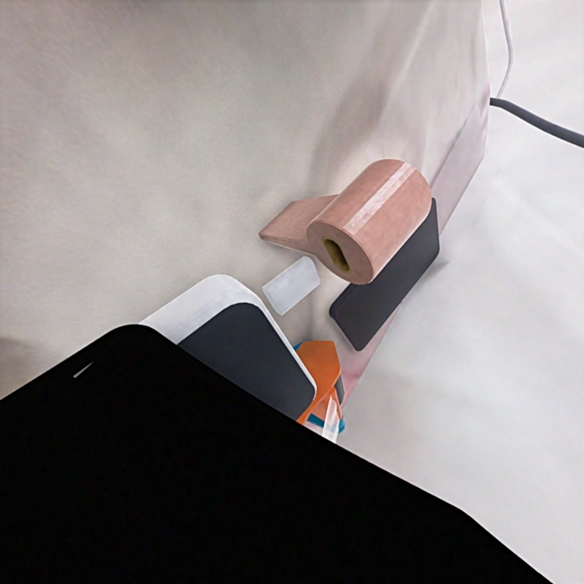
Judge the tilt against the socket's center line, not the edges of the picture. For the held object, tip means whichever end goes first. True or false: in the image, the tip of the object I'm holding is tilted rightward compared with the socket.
True
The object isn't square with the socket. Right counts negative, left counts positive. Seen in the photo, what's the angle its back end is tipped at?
7°
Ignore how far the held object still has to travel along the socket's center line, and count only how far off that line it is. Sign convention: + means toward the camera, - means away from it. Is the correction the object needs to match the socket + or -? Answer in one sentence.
The correction is +.
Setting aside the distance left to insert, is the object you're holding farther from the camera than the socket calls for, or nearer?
Farther
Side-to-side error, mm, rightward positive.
-3 mm
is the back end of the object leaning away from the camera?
no
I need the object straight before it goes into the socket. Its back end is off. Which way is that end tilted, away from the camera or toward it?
Toward the camera.
